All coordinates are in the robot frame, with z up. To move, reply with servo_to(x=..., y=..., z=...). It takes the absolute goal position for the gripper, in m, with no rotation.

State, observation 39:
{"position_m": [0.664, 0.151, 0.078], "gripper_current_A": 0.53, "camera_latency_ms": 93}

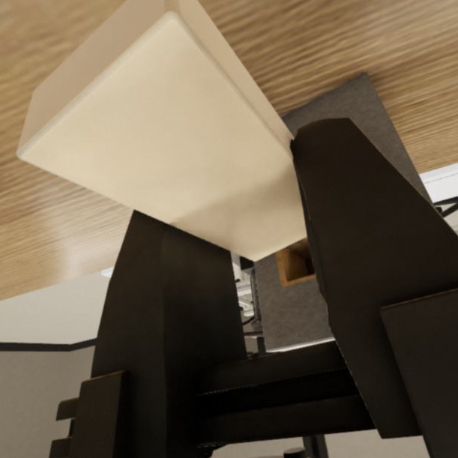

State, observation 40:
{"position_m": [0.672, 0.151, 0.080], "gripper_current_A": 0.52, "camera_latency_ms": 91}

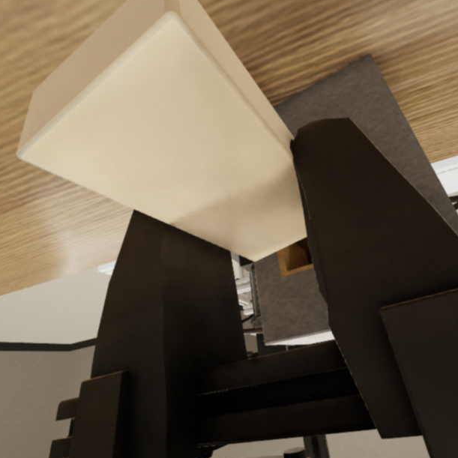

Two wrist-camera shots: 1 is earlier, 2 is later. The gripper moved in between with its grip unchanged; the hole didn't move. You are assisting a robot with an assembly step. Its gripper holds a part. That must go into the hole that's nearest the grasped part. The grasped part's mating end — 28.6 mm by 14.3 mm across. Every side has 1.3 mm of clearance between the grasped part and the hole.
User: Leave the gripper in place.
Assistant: servo_to(x=0.672, y=0.151, z=0.080)

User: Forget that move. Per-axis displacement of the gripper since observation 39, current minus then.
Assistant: [0.008, 0.000, 0.002]

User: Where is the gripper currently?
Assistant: [0.672, 0.151, 0.080]
